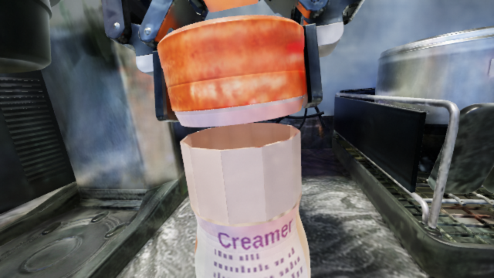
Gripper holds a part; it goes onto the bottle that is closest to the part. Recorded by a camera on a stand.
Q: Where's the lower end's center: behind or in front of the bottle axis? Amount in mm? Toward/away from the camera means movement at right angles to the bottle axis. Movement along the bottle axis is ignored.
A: Unclear from this view: probably between 6.0 mm in front and 6.0 mm behind. I'd look again from closer, or from another side.

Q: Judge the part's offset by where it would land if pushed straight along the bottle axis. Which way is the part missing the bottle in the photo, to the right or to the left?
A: It's missing it to the right.

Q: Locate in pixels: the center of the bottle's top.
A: x=240, y=133

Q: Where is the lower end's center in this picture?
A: x=241, y=114

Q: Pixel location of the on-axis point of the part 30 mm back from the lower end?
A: x=233, y=57

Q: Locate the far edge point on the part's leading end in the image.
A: x=240, y=109

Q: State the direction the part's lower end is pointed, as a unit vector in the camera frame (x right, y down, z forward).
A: [0.12, 0.96, 0.24]

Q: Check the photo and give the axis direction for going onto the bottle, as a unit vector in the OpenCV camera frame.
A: [0.08, 0.97, 0.24]

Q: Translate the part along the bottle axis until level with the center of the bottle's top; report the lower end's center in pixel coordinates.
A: x=242, y=131

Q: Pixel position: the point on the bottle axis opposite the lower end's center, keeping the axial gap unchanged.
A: x=238, y=115
